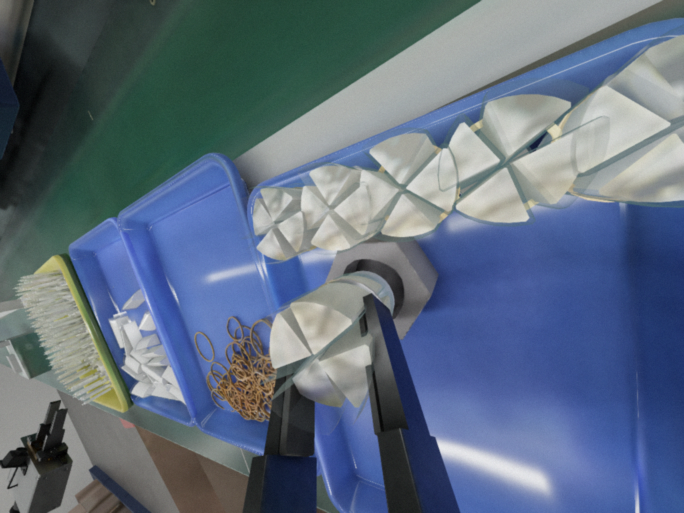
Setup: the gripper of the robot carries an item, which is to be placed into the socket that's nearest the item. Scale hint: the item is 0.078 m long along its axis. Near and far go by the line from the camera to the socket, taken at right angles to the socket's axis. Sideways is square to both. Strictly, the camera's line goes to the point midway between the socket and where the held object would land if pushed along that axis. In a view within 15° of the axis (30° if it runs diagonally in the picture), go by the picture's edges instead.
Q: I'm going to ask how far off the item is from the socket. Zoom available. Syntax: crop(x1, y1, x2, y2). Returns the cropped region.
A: crop(210, 240, 470, 500)
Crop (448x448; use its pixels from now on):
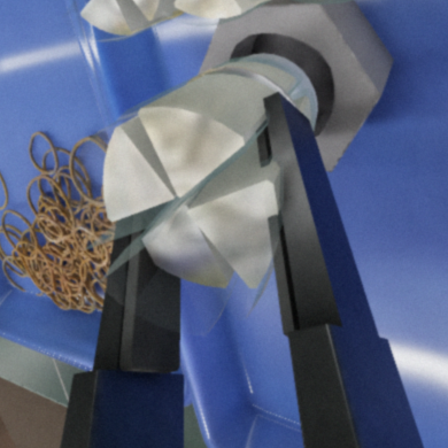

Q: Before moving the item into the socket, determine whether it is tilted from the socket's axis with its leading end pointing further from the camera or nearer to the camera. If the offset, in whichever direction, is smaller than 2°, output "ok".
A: further

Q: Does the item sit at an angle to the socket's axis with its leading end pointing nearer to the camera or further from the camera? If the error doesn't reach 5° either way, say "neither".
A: further

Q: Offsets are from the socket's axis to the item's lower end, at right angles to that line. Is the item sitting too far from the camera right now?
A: Yes

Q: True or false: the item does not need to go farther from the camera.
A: True

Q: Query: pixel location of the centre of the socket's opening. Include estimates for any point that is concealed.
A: [276, 88]

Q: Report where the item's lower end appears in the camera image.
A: [267, 102]

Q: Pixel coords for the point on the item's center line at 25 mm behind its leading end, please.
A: [246, 126]

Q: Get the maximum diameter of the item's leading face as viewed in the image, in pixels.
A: 102

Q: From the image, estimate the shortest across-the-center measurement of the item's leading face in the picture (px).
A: 92

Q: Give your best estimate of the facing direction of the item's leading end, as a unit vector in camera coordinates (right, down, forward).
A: [0.34, -0.13, 0.93]

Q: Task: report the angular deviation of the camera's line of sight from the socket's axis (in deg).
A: 31

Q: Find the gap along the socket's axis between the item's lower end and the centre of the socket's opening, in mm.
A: 5.0

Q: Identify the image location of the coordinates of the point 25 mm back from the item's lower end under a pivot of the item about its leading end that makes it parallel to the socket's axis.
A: [236, 134]

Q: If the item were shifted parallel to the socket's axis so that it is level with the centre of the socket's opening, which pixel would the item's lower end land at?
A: [272, 96]
